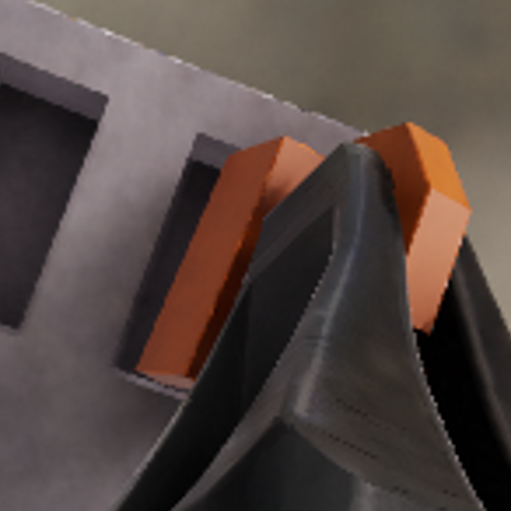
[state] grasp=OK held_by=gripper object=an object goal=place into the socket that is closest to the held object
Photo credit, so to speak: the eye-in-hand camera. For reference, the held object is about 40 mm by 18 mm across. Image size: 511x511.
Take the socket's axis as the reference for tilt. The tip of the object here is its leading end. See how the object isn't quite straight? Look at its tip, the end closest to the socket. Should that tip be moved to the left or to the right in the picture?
Right
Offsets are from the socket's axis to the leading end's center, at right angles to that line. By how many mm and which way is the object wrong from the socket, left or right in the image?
2 mm right
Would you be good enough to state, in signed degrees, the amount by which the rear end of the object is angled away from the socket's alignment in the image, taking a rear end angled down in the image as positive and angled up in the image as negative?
-2°
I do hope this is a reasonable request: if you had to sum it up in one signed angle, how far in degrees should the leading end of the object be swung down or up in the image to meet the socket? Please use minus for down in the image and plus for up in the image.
+2°
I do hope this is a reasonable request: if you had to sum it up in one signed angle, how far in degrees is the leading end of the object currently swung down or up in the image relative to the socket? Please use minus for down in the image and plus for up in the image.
-2°
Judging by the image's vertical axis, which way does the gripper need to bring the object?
Up
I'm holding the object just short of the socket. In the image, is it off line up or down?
down
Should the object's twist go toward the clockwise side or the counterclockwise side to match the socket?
counterclockwise
